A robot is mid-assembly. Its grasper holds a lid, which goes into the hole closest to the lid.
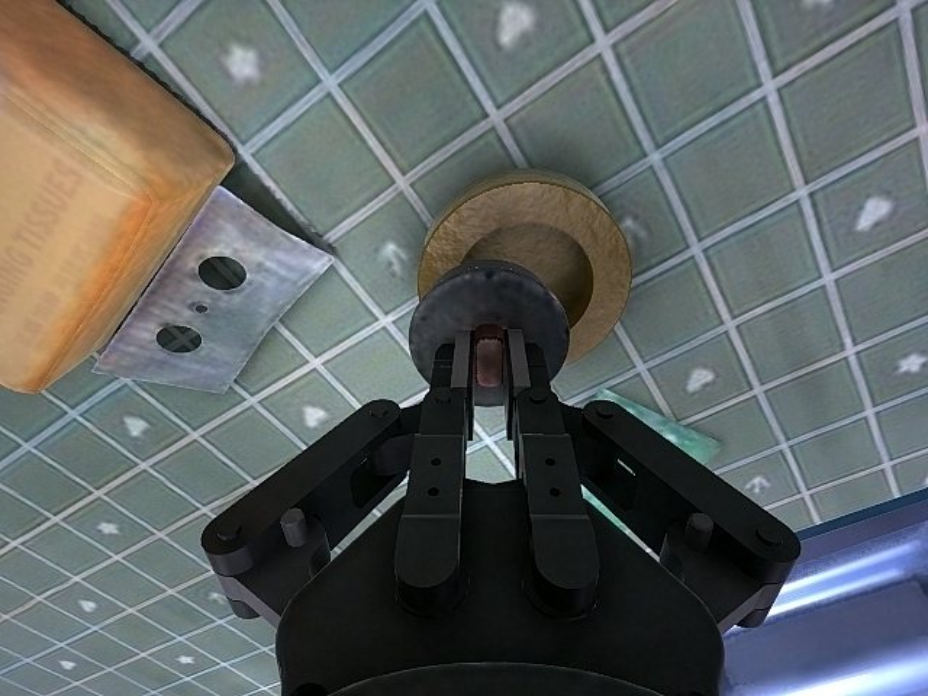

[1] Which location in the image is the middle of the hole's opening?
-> (523, 289)

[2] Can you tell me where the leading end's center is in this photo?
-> (488, 322)

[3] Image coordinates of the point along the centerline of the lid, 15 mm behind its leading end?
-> (488, 341)

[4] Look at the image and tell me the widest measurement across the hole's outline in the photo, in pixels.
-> 140

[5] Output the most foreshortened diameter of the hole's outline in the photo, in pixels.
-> 124

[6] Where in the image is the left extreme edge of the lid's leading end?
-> (421, 330)

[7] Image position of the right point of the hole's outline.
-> (593, 280)

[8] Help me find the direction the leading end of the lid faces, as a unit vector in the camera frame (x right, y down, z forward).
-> [0.02, -0.54, 0.84]

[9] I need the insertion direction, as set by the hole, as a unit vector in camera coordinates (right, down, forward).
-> [0.01, -0.54, 0.84]

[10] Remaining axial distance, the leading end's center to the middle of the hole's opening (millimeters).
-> 27.3 mm

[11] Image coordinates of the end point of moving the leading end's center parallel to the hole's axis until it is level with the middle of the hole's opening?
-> (486, 292)

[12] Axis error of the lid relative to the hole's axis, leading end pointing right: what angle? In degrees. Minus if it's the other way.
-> 0

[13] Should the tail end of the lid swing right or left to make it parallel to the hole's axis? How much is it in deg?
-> 0°

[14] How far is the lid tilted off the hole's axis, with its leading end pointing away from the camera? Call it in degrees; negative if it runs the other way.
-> 0
